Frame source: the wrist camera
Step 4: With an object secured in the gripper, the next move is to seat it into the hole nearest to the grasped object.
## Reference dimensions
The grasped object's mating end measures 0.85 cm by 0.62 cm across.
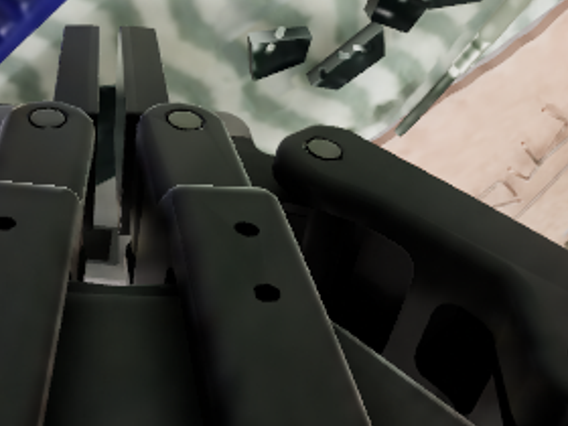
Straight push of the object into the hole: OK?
No. Roll the object 26° clockwise, as seen from its back end. Then push it straight in.

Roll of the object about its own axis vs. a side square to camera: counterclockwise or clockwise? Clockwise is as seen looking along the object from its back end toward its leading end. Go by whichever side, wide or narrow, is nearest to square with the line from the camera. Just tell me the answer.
Counterclockwise

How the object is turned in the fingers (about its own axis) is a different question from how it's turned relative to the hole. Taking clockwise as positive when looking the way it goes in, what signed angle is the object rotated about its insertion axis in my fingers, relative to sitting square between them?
-24°

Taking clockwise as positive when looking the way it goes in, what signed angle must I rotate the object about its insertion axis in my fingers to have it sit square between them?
24°

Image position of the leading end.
(95, 177)

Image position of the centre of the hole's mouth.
(85, 242)

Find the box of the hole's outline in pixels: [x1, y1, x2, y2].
[56, 224, 113, 261]

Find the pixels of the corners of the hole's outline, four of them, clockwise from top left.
(59, 224), (113, 230), (112, 261), (56, 256)

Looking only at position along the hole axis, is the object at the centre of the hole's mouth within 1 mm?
No

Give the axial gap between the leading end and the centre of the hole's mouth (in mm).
19.0

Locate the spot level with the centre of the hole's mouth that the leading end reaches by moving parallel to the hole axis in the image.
(87, 243)

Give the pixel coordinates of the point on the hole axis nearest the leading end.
(93, 177)

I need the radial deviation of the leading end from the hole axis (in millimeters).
0.3
